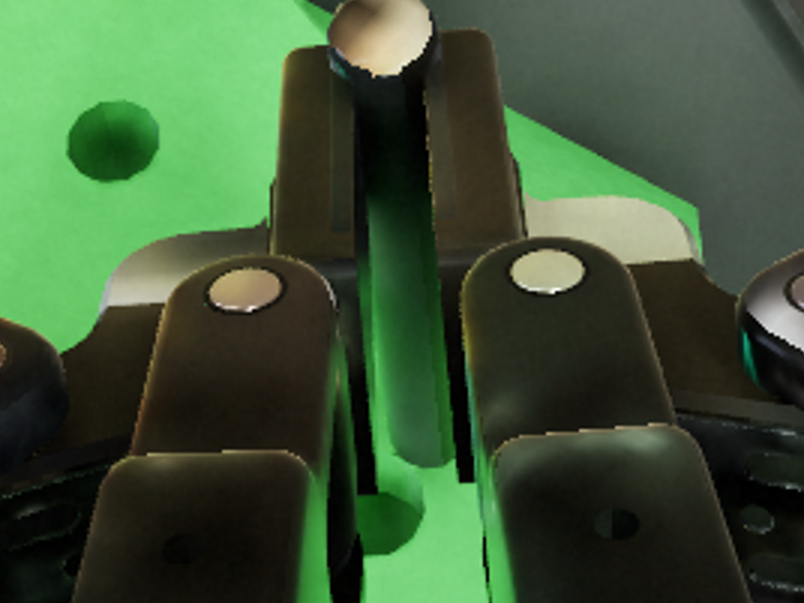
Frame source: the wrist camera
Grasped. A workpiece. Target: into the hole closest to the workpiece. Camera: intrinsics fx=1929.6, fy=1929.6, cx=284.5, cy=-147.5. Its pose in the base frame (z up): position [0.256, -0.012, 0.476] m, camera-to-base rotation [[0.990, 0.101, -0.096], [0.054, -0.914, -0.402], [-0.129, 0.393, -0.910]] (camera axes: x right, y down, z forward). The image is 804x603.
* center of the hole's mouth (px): (370, 502)
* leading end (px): (428, 435)
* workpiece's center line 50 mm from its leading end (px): (404, 241)
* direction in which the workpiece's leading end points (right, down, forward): [0.11, 0.62, 0.77]

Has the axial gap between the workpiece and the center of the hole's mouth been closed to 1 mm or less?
no
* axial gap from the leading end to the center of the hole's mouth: 5.6 mm
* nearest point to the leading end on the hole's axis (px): (367, 484)
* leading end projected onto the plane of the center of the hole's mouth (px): (429, 454)

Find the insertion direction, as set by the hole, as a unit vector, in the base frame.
[0.09, -0.88, -0.46]

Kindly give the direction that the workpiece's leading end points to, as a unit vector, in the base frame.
[0.09, -0.88, -0.47]

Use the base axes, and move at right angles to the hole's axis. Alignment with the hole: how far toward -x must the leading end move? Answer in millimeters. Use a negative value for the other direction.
6.6

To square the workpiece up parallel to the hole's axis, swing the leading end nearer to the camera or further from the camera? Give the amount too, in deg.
nearer, 0.8°

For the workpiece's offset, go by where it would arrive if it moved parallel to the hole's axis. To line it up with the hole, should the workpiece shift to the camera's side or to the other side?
the camera's side

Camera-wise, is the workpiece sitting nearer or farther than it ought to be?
farther
